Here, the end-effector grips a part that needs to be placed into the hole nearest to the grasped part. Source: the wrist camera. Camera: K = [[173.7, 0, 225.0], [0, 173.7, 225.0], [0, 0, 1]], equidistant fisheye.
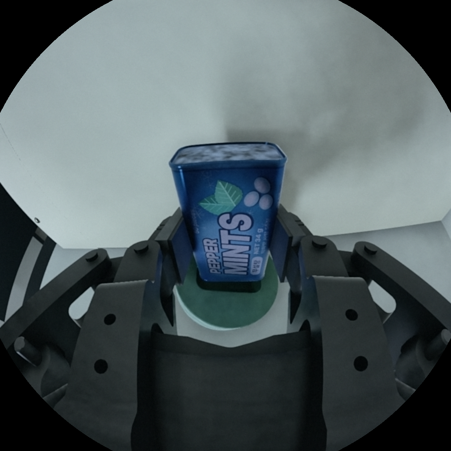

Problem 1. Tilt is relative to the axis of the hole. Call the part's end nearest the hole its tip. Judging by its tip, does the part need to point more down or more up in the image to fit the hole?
up
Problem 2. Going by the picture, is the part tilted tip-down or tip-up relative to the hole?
tip-down
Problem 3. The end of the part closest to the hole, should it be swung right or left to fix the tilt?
It should be swung left.
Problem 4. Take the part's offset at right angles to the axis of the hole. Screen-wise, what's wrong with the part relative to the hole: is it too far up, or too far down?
It's too far up on the screen.
